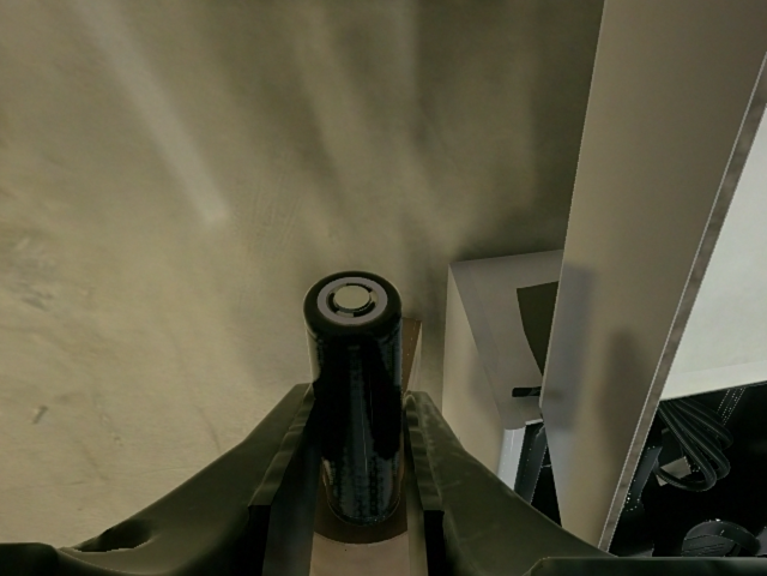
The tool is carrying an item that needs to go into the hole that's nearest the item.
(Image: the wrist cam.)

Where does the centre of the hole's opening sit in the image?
[362, 467]

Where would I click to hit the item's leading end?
[363, 494]

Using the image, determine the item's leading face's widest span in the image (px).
73 px

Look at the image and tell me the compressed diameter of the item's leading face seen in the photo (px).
65 px

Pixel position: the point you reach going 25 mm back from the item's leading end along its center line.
[360, 432]

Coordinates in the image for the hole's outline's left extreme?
[321, 471]

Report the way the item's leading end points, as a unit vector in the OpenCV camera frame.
[0.01, 0.76, 0.65]

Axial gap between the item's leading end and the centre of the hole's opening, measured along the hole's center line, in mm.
2.1 mm

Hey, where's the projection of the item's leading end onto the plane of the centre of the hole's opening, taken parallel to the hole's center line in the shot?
[364, 498]

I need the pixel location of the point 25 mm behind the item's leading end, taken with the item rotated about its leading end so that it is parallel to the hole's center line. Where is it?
[358, 435]

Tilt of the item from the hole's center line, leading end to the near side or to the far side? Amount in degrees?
near side, 1°

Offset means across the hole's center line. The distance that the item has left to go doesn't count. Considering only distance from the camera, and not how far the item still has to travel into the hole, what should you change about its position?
Move it farther from the camera

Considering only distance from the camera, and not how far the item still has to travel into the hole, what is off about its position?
It is too close to the camera

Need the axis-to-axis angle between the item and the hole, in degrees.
2°
